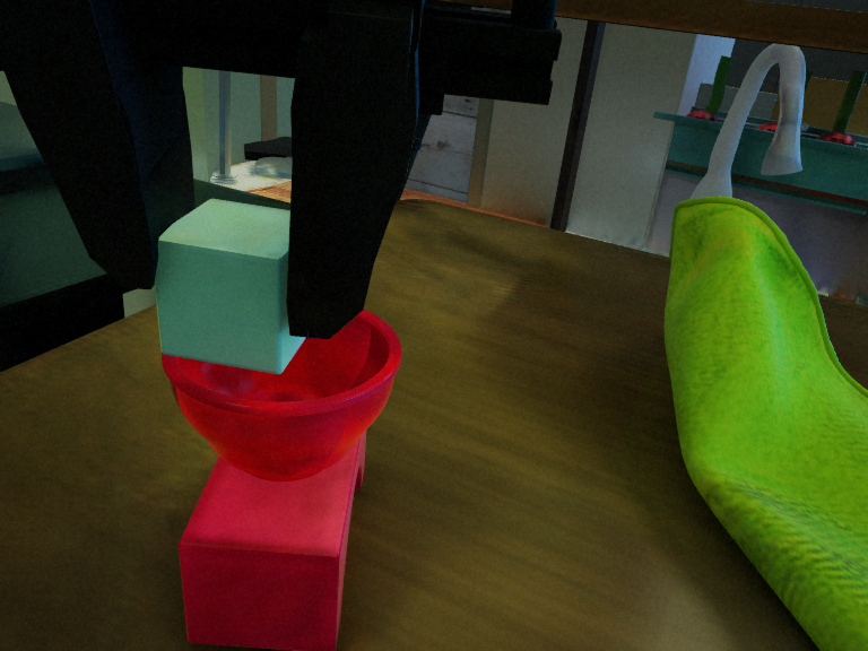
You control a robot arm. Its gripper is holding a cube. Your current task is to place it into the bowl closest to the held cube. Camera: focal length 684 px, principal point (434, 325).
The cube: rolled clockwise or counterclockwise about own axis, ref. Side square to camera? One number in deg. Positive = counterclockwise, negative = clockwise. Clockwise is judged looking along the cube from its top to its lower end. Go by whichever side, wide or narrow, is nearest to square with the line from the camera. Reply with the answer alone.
-23
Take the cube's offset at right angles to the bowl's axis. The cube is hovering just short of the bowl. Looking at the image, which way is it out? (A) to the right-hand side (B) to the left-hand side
B
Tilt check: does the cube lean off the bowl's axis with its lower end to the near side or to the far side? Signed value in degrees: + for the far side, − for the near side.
1
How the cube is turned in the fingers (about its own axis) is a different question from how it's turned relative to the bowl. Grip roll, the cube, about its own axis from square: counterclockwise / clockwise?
clockwise
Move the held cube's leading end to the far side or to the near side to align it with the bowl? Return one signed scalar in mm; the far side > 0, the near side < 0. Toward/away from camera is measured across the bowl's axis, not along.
1.8
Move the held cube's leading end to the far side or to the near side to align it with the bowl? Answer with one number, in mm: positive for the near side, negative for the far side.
-1.8
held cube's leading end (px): (245, 336)
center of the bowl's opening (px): (285, 342)
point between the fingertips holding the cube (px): (244, 266)
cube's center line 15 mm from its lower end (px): (243, 266)
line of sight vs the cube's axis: 60 degrees
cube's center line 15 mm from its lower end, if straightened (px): (243, 265)
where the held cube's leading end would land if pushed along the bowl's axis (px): (245, 347)
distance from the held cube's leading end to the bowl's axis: 8.0 mm
